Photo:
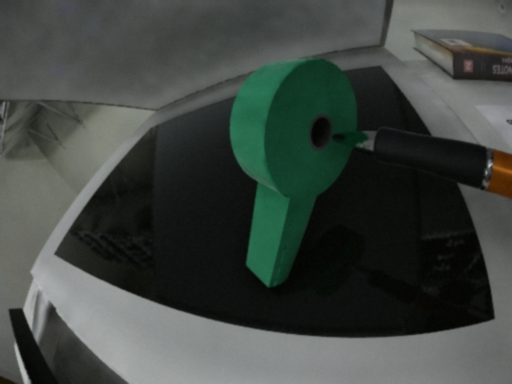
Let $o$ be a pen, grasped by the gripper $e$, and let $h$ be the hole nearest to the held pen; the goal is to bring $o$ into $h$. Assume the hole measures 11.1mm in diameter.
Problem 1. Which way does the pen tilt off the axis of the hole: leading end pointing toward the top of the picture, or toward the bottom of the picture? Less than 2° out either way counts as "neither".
Down
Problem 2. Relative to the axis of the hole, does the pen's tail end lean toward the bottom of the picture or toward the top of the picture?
Up
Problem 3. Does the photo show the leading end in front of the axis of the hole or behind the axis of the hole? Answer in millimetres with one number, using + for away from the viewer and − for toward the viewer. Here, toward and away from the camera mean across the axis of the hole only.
5.0
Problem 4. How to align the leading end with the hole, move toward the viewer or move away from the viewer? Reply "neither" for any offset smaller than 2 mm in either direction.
Toward
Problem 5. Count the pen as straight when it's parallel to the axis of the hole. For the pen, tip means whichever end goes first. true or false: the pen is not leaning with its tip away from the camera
true
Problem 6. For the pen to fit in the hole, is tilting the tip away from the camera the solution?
Yes
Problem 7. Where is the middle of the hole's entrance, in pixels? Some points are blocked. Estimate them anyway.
(321, 132)
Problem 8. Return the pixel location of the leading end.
(333, 137)
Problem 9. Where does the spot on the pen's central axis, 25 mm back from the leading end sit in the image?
(398, 147)
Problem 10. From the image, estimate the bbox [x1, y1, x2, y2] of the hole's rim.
[311, 117, 330, 147]
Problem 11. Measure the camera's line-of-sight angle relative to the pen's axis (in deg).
60
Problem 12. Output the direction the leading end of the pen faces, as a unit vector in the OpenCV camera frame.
[-0.65, -0.25, 0.72]
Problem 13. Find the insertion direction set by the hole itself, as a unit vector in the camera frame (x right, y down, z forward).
[-0.58, -0.36, 0.73]
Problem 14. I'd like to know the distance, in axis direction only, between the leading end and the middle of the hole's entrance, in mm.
2.4
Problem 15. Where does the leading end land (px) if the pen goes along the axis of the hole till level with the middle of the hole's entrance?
(328, 135)
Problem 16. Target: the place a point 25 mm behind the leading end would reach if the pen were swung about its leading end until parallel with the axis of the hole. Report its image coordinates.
(395, 155)
